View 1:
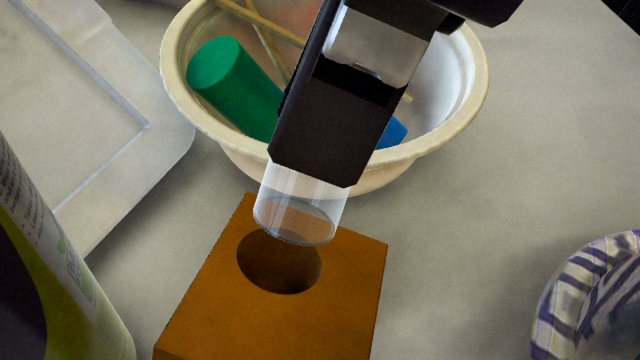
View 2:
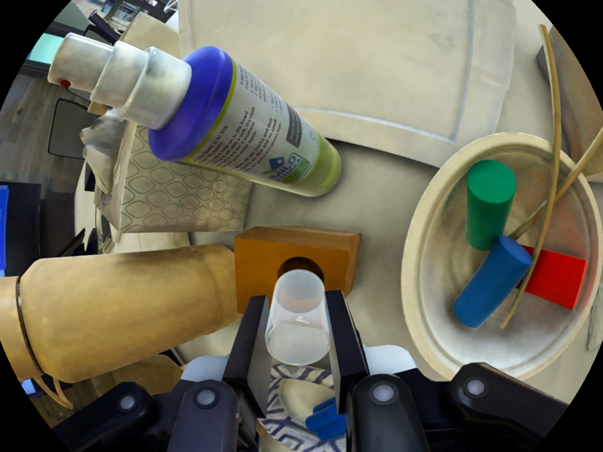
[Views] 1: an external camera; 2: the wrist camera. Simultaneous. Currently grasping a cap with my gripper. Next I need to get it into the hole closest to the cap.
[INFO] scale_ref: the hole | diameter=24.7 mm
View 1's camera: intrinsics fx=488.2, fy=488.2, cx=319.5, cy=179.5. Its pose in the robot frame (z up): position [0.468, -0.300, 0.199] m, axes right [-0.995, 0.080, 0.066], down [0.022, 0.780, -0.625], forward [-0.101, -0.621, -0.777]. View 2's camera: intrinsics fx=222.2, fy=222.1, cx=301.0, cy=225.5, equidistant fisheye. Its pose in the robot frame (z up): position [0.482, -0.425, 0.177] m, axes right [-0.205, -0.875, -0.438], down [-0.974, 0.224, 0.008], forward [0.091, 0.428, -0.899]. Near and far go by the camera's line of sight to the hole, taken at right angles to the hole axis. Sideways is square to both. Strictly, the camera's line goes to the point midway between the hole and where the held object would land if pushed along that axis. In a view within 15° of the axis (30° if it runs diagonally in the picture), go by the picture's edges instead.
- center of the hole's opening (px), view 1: [279, 258]
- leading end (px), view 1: [294, 219]
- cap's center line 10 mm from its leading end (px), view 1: [304, 188]
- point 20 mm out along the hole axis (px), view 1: [297, 208]
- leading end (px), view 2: [299, 292]
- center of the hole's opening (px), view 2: [300, 279]
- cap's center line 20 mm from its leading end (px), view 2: [298, 316]
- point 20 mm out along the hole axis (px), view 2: [291, 297]
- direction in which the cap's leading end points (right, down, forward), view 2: [0.01, -0.18, 0.98]
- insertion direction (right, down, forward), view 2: [0.20, -0.19, 0.96]
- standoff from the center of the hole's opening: 0.0136 m
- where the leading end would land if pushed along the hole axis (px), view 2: [304, 280]
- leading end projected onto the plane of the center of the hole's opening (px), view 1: [283, 253]
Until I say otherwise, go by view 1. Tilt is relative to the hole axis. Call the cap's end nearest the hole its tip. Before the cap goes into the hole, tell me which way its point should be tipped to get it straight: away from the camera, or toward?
Away
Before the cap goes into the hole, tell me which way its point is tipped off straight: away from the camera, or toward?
Toward
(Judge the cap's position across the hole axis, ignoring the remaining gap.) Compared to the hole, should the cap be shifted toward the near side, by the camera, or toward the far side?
Toward the near side, 2.4 mm.
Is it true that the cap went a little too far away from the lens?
Yes
